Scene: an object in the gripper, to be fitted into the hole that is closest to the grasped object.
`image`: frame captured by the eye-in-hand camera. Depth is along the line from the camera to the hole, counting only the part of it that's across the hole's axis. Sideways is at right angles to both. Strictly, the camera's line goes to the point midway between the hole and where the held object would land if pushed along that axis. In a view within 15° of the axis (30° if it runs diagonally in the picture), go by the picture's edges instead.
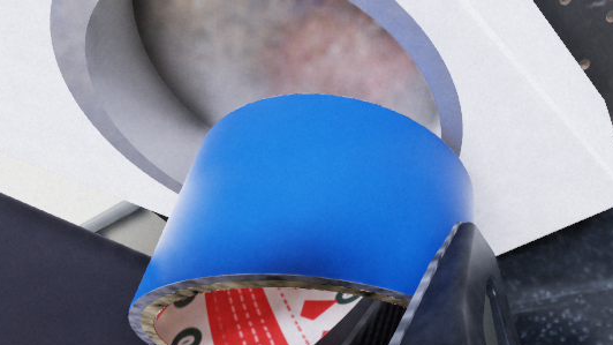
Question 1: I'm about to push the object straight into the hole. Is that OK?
Not yet. Shift the object 20 mm left and 20 mm closer to the camera. Then slide it straight in.
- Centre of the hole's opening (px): (282, 136)
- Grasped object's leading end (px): (343, 204)
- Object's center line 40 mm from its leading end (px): (324, 322)
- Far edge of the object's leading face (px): (323, 264)
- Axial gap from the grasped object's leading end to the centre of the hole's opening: 2 mm
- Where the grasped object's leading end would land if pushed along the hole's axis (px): (344, 198)
